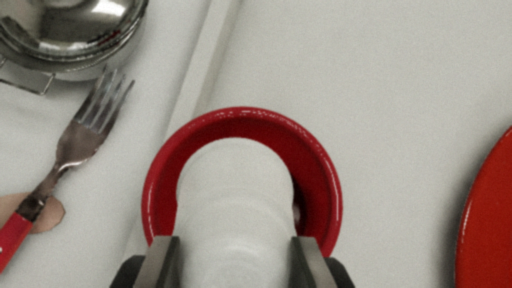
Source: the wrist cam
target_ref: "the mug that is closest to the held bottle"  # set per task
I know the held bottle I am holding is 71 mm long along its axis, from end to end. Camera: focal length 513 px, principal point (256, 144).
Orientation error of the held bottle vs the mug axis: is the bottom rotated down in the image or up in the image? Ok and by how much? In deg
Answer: Up, 27°

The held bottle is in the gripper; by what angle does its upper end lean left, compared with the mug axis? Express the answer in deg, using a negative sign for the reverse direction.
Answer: 0

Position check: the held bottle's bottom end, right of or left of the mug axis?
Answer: Left
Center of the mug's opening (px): (241, 202)
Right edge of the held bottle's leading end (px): (292, 193)
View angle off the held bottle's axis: 21°
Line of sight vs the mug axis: 4°
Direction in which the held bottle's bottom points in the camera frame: [-0.04, -0.27, 0.96]

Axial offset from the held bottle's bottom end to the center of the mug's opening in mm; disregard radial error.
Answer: Hard to tell when looking along the axis: about 25 to 49 mm. A side view would help.
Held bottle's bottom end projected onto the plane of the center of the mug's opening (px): (234, 199)
